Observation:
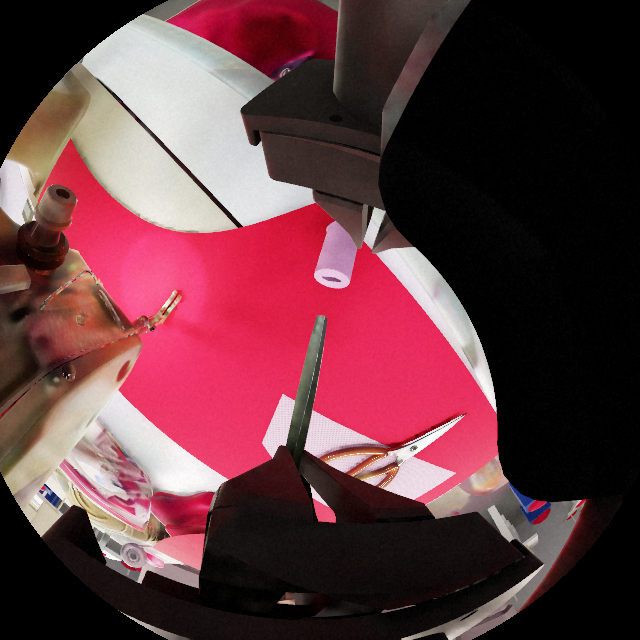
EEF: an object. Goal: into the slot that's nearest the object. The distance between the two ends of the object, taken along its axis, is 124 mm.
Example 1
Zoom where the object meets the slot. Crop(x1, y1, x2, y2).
crop(280, 230, 400, 350)
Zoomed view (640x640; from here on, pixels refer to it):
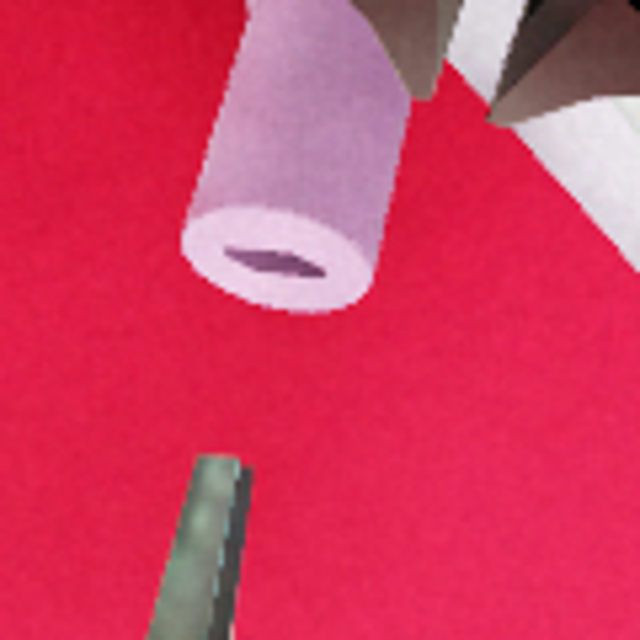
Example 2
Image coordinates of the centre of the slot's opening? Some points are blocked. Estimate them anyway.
(275,263)
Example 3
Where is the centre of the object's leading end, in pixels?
(226,460)
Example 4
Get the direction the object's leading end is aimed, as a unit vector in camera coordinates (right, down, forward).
[0.17, -0.82, 0.54]
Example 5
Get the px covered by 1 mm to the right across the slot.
8.5
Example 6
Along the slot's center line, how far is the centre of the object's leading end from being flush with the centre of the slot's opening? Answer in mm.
23.7 mm
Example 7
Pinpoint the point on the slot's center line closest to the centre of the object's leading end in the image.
(228,444)
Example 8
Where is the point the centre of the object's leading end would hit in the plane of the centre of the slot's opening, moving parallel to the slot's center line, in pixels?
(272,282)
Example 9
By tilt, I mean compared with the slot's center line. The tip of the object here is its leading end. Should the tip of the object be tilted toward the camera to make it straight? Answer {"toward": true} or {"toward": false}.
{"toward": true}
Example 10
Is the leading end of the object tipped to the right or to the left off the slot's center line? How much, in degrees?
Left, 2 deg
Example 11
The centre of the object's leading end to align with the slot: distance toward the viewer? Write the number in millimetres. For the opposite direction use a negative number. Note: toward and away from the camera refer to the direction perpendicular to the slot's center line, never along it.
5.0
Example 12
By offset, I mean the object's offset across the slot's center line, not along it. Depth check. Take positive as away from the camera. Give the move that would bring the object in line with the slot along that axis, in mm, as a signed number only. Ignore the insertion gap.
-5.0
